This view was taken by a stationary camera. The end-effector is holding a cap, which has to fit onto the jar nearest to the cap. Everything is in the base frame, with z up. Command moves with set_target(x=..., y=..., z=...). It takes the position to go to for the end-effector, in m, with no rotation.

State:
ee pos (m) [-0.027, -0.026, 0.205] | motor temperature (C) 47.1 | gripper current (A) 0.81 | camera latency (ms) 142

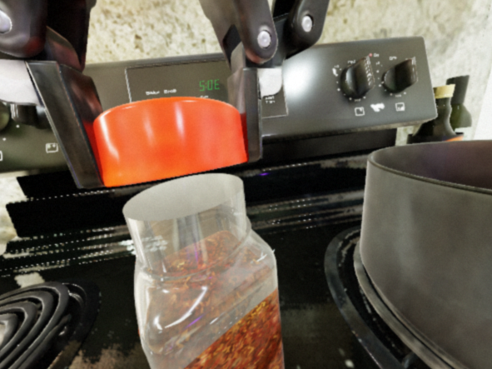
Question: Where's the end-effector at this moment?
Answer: [-0.027, -0.026, 0.205]
